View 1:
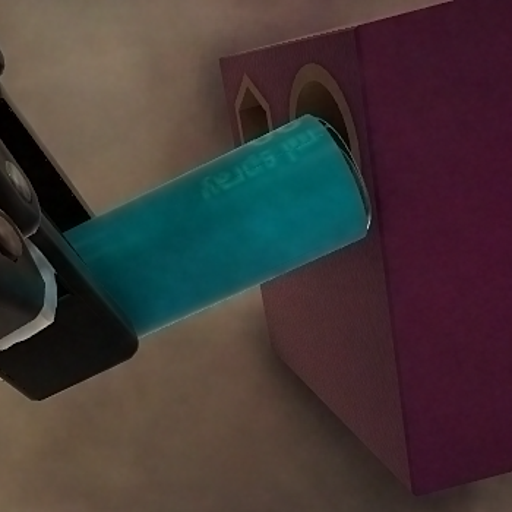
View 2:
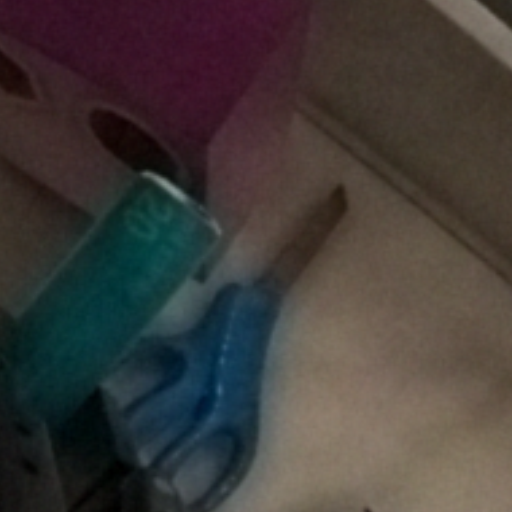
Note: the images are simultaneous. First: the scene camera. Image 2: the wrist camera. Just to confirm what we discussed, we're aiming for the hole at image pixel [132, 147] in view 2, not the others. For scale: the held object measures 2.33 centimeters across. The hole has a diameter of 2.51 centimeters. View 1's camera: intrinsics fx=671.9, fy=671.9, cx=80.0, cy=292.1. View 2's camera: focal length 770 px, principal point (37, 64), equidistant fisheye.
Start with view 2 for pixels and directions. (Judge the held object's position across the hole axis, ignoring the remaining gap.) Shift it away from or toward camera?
Away
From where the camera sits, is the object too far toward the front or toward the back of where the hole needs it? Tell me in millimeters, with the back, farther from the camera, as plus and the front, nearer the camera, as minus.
-2.4 mm
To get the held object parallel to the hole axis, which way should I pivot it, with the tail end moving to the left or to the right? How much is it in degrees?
2° right
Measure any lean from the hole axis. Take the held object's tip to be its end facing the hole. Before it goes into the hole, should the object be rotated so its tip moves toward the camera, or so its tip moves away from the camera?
It should be rotated so its tip moves away from the camera.
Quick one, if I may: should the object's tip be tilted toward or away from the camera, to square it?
Away
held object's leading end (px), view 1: (344, 171)
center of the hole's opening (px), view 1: (321, 146)
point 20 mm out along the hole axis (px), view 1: (221, 172)
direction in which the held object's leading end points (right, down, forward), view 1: [0.89, -0.42, -0.16]
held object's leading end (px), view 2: (184, 199)
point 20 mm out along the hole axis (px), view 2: (78, 215)
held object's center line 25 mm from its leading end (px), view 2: (111, 288)
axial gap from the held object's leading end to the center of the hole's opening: 0.0033 m
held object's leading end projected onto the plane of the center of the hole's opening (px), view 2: (192, 187)
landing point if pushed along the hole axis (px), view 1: (362, 166)
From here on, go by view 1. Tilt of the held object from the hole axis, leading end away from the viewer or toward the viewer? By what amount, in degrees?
8° toward
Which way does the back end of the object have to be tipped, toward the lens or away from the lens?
Toward the lens
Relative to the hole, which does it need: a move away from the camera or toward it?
away
